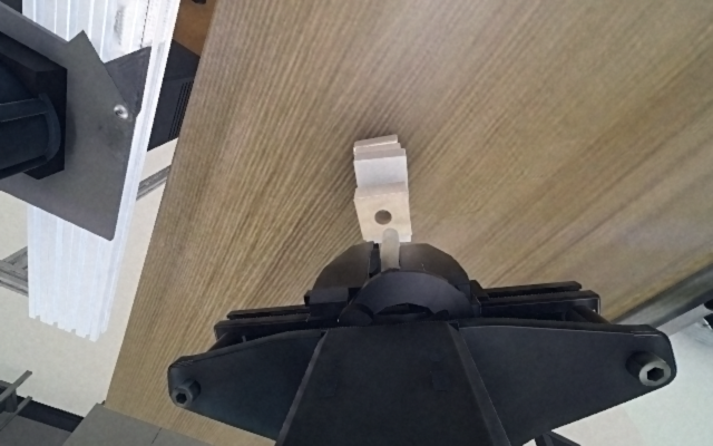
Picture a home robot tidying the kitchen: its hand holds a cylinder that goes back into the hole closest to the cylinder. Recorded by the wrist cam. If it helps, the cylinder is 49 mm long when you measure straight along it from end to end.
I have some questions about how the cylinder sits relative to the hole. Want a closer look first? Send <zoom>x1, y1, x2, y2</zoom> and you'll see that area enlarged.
<zoom>330, 190, 450, 310</zoom>
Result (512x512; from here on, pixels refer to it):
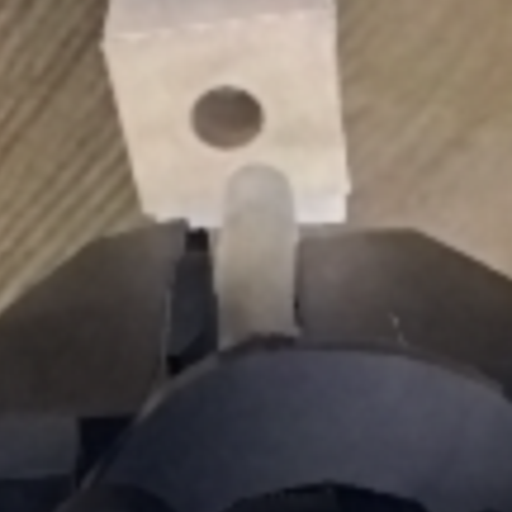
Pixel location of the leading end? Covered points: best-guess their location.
(257, 196)
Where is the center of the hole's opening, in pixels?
(227, 119)
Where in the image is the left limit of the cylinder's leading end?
(221, 196)
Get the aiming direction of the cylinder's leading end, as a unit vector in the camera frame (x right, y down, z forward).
[0.10, -0.27, 0.96]
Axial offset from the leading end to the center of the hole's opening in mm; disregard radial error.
18.5 mm
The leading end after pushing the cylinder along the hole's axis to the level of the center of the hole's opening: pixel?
(255, 120)
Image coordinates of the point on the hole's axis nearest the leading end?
(225, 195)
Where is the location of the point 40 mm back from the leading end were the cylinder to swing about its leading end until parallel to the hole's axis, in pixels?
(263, 430)
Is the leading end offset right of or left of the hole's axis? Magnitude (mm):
Right, 3.9 mm
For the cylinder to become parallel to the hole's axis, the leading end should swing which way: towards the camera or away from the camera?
Towards
